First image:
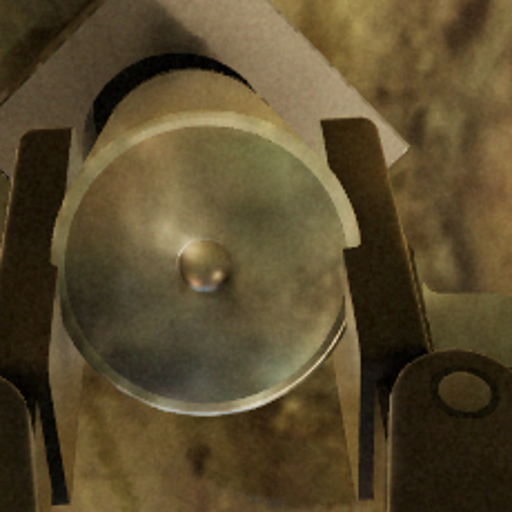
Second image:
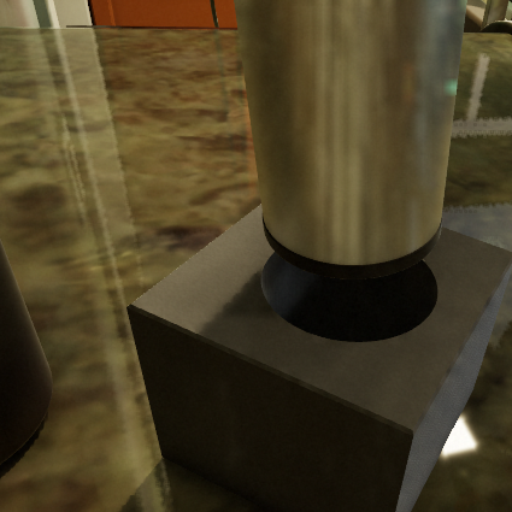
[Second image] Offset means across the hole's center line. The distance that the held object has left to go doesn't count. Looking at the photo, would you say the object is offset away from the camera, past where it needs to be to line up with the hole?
Yes

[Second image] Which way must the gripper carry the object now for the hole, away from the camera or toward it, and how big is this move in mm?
Toward the camera, 2.0 mm.

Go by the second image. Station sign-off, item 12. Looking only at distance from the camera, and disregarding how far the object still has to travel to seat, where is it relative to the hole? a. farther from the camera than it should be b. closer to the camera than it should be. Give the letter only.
a

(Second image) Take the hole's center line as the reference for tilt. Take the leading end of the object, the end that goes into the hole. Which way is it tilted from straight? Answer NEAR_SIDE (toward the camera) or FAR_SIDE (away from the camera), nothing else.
FAR_SIDE

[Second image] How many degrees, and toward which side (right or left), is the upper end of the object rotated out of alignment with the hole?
5° to the left
